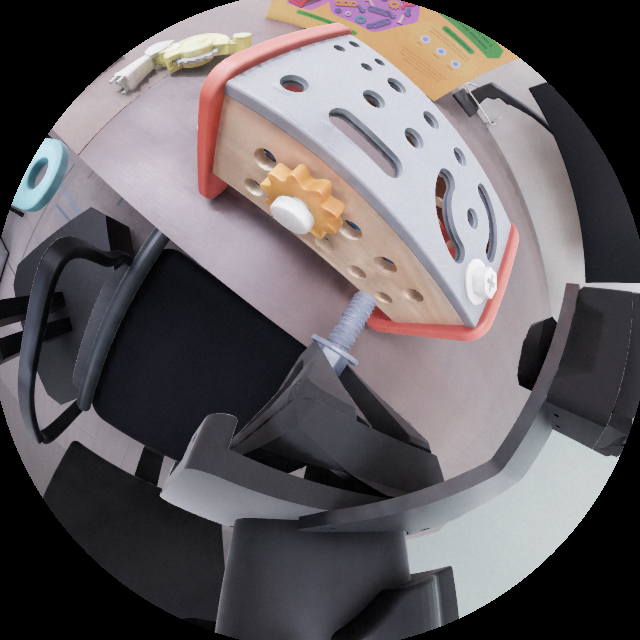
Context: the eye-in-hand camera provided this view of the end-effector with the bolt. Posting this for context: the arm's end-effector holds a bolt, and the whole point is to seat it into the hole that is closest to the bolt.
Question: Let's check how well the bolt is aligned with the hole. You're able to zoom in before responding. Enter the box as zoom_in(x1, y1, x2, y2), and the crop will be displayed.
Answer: zoom_in(280, 200, 460, 380)
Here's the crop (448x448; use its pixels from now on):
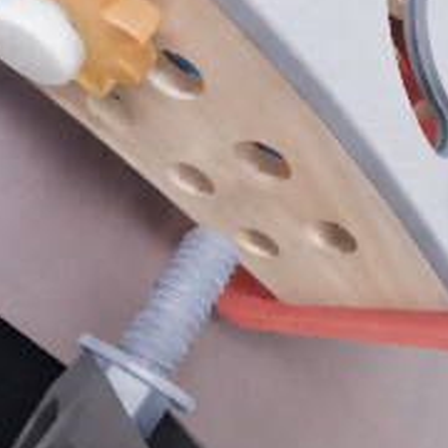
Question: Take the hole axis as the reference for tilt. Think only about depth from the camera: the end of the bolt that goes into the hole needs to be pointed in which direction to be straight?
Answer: Away from the camera
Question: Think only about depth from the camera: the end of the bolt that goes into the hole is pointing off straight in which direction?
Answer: Toward the camera
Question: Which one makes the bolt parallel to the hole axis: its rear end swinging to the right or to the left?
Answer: right
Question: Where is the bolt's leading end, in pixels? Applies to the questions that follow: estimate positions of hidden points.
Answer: [218, 242]
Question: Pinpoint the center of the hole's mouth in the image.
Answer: [261, 162]
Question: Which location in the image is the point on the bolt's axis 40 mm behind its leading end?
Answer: [137, 375]
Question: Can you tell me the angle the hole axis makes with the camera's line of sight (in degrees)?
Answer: 57°
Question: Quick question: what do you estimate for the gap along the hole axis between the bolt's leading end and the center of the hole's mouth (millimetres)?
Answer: 28 mm
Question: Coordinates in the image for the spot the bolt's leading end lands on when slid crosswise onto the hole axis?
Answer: [220, 241]
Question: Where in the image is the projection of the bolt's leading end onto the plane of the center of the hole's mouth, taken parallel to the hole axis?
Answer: [259, 163]
